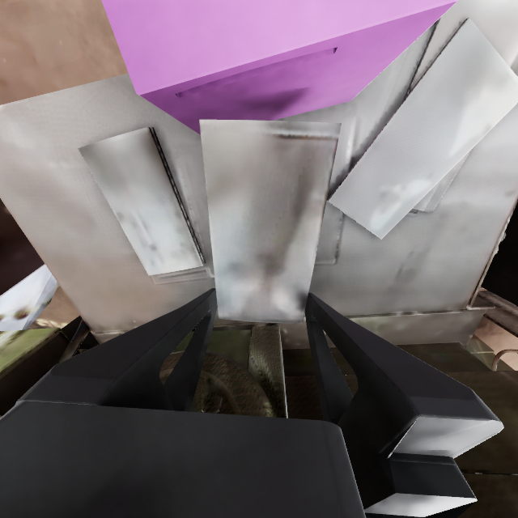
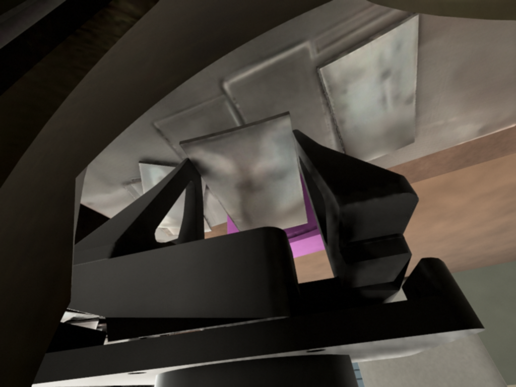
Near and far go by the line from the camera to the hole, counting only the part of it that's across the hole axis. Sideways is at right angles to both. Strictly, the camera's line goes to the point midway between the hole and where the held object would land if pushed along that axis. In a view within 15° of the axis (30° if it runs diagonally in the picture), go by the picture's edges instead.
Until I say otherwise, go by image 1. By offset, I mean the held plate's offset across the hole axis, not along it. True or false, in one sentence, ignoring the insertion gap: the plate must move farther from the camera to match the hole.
False, it must not move farther from the camera.

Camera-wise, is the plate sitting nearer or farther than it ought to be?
farther

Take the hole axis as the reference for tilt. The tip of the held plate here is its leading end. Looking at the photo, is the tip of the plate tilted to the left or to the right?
To the right.

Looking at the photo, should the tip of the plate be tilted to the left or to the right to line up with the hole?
To the left.

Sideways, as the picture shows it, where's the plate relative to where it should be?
Too far right

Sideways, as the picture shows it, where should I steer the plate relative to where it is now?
Further left

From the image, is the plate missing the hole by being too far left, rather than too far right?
No
